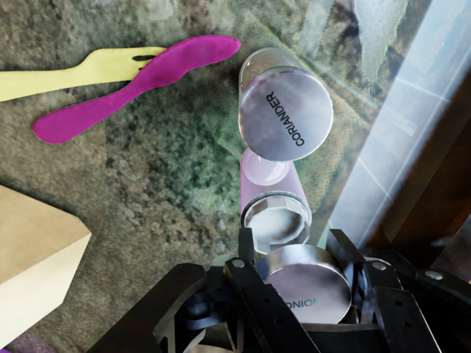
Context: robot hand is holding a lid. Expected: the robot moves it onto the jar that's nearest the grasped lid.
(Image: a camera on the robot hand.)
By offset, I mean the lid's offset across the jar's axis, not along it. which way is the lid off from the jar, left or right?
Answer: right
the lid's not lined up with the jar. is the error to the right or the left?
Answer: to the right
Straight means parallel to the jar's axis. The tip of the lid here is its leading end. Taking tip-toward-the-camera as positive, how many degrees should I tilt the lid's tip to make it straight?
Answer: 5 degrees
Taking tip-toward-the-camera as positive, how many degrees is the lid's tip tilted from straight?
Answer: -5 degrees
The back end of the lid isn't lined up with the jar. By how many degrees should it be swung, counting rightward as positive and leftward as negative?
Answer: -2°
